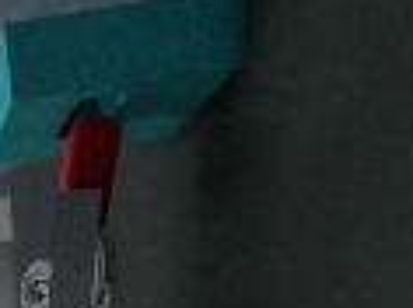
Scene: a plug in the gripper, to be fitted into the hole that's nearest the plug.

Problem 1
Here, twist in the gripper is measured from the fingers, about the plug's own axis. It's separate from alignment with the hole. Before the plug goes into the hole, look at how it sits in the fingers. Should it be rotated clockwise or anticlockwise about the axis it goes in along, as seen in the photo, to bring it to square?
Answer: It should be rotated anticlockwise.
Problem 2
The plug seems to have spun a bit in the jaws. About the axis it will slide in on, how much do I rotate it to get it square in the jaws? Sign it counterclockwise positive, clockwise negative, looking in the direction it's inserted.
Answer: 12°
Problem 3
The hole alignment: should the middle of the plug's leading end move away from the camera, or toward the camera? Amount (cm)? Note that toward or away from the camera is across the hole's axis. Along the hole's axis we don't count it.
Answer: Unclear from this view: probably between 0.80 cm toward and 0.90 cm away. A closer look or another angle would help.
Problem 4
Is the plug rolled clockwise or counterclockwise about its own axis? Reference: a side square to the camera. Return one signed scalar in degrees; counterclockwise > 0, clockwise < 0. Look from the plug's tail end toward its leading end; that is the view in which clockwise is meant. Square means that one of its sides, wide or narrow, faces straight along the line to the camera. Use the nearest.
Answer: -10
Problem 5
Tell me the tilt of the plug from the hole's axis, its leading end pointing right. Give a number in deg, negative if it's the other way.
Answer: 15
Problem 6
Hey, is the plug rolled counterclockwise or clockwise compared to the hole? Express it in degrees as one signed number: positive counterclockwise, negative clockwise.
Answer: 8
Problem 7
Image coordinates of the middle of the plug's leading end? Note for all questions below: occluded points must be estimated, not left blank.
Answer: x=93, y=130
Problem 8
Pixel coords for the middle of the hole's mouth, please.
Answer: x=89, y=117
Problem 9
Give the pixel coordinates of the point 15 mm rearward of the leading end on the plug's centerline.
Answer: x=88, y=165
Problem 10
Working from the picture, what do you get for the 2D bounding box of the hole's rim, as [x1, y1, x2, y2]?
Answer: [53, 91, 129, 140]
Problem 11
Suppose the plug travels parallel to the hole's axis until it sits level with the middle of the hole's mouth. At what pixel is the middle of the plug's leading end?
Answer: x=92, y=115
